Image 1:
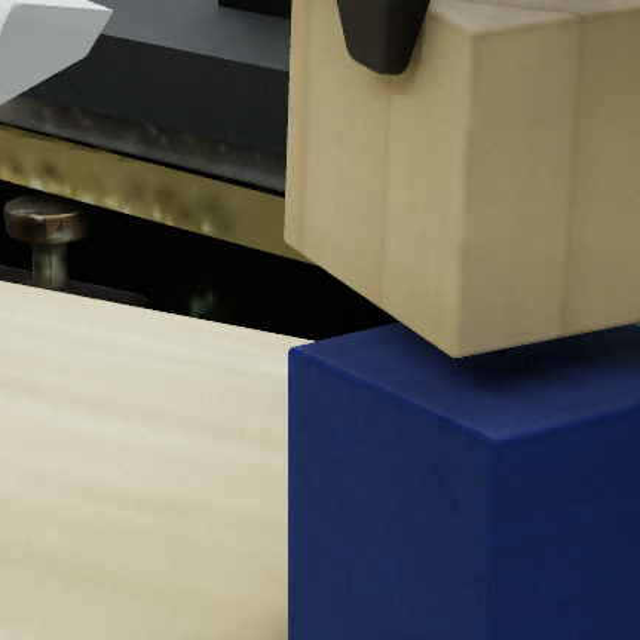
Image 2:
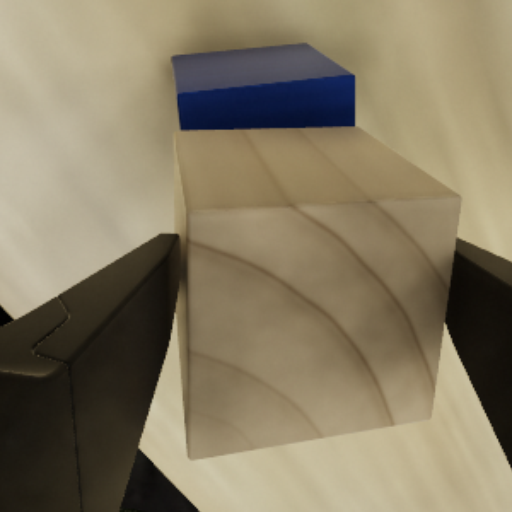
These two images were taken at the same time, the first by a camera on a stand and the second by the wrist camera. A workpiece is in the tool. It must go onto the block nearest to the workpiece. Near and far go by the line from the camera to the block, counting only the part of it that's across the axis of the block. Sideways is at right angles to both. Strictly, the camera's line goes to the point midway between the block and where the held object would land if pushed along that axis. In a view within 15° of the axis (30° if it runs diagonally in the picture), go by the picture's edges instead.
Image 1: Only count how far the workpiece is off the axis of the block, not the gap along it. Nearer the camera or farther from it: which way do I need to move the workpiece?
Nearer the camera.
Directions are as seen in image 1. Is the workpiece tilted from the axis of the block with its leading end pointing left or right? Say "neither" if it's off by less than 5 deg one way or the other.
neither
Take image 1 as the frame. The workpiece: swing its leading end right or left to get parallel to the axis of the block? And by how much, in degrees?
right, 2 deg
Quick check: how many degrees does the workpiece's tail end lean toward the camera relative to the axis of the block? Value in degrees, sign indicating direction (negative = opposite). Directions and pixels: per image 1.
4
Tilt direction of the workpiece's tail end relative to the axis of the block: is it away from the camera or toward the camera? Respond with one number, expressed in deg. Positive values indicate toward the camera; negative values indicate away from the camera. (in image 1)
4
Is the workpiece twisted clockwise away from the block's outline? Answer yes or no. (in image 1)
Yes
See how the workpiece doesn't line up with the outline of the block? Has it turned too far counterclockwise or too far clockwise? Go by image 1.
clockwise
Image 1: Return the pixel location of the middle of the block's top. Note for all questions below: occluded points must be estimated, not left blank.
(520, 359)
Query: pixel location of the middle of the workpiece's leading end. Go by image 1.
(508, 273)
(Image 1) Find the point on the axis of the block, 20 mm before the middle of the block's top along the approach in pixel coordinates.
(523, 234)
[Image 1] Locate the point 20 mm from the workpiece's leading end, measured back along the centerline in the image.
(515, 151)
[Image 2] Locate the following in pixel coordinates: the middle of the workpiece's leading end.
(267, 215)
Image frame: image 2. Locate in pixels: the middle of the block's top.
(274, 168)
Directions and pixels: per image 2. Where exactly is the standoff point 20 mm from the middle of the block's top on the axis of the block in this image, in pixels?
(290, 199)
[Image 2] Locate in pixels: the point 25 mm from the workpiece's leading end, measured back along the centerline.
(290, 260)
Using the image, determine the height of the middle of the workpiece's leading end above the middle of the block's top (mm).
10 mm
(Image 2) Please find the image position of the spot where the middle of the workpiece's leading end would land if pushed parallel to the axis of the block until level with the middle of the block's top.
(260, 198)
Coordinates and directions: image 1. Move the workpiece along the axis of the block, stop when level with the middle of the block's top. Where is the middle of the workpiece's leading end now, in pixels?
(507, 337)
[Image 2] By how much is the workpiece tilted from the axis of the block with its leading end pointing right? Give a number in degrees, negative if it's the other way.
-2
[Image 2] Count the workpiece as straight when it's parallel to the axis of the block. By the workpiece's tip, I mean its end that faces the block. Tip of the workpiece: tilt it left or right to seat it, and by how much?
Right by 2°
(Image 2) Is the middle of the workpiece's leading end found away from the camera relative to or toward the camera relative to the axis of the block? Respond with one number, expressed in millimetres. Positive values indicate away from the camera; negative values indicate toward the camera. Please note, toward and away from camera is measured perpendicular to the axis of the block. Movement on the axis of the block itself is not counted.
7
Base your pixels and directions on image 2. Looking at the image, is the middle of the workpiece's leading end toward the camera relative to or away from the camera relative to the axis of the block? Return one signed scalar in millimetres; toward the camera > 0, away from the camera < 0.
-7
